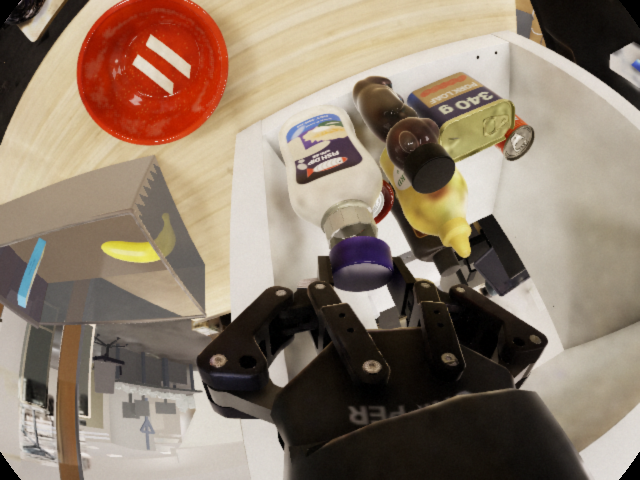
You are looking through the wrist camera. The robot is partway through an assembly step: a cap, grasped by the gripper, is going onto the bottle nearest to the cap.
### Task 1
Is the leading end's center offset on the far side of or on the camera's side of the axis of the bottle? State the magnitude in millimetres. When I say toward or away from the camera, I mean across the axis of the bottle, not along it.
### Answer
Camera's side, 4 mm
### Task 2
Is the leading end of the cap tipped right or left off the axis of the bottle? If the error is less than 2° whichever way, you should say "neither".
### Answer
Right
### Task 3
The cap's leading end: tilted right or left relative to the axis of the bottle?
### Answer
Right
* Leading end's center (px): (359, 254)
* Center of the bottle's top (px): (353, 239)
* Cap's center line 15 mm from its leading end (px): (361, 275)
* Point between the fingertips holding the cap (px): (358, 269)
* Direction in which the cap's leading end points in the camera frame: [0.00, -0.82, 0.57]
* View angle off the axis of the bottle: 56.4°
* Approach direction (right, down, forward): [-0.20, -0.79, 0.58]
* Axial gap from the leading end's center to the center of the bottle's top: 16 mm
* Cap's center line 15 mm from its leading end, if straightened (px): (366, 274)
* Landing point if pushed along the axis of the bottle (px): (352, 235)
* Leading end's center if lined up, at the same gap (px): (359, 257)
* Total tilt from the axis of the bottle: 11.4°
